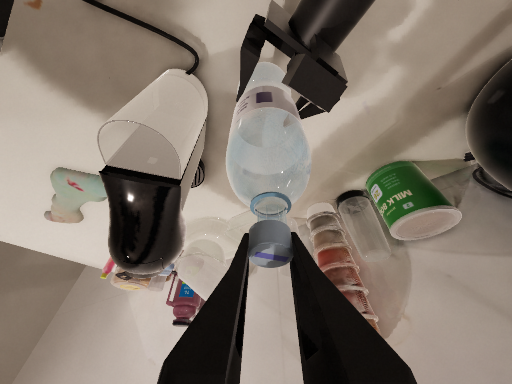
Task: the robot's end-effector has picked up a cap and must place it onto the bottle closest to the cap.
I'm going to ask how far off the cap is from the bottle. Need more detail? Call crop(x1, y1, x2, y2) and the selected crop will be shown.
crop(210, 180, 310, 280)
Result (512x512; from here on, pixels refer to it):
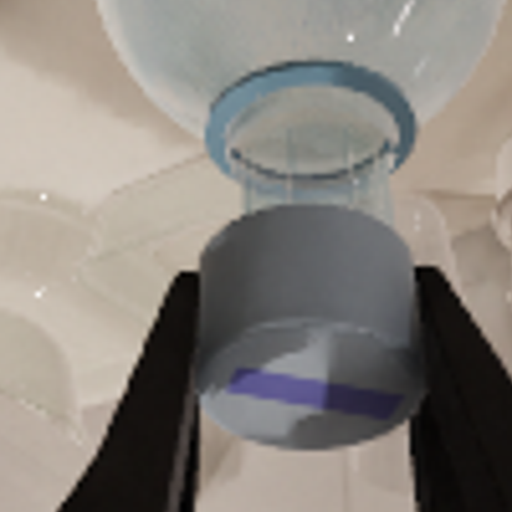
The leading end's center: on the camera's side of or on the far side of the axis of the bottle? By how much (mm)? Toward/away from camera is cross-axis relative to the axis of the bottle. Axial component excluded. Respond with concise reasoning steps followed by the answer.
Leading end at (305, 275), bottle at (316, 243)
Gap along the axis ≈ 8.4 mm
Pushed straight on, it lands at (302, 222)
Its miss has a component of 22.0 px towards the camera
Scale that way ≈ 3.92 px/mm
Offset = 22.0 / 3.92 = 5.6 mm
Answer: 5.6 mm to the camera's side
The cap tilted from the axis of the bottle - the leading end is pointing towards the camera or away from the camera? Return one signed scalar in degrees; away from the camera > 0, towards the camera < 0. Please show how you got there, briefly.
If it were straight, the cap would be seen about 60° from end-on
It's seen about 52° from end-on
Its back end leans 60 - 52 = 8° towards the camera, so its leading end points away from the camera
Answer: 8
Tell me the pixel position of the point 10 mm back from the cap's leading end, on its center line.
(307, 341)
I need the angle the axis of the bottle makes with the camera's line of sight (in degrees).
58
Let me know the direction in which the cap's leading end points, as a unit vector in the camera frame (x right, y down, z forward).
[0.02, -0.64, 0.77]
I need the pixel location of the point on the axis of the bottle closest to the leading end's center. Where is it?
(320, 296)
